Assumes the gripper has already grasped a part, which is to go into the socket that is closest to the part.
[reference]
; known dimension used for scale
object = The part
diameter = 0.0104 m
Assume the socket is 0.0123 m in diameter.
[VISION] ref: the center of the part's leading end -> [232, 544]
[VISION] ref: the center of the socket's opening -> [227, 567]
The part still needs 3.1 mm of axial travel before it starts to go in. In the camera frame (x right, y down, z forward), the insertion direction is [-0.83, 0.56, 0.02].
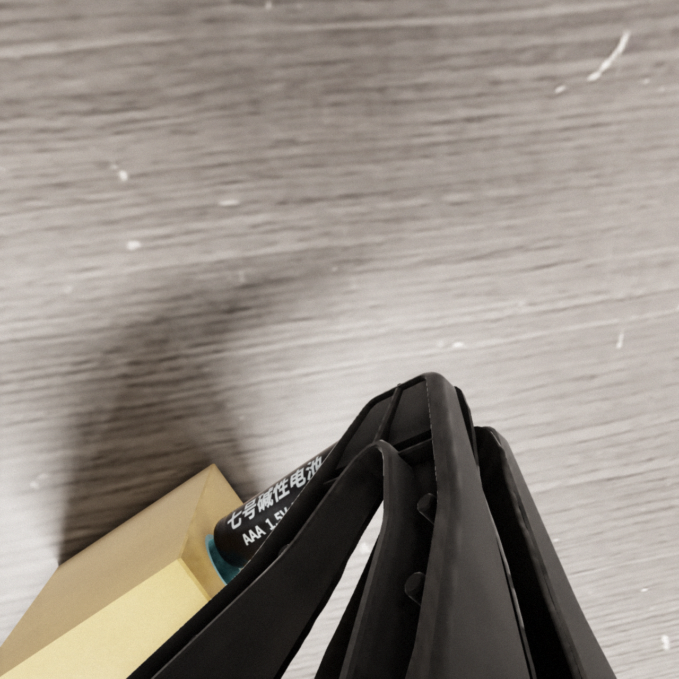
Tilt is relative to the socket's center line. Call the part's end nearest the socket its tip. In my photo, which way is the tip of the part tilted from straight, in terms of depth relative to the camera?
Away from the camera

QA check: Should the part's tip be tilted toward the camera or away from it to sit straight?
The tip should be tilted 26° toward the camera.

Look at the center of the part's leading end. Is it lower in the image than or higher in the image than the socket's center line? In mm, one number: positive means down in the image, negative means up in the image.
-3.1

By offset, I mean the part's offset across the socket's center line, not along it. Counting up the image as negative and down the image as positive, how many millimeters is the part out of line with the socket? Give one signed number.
-3.1 mm

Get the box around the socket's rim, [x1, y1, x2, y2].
[208, 538, 245, 596]

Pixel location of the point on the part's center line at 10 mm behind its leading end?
[267, 521]

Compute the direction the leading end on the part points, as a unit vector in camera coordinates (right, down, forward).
[-0.71, 0.53, 0.46]

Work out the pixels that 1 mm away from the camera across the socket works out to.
1.6

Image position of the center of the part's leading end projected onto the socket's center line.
[240, 558]

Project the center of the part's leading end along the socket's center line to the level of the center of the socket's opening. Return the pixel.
[219, 552]

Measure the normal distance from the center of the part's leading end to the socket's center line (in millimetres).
3.1
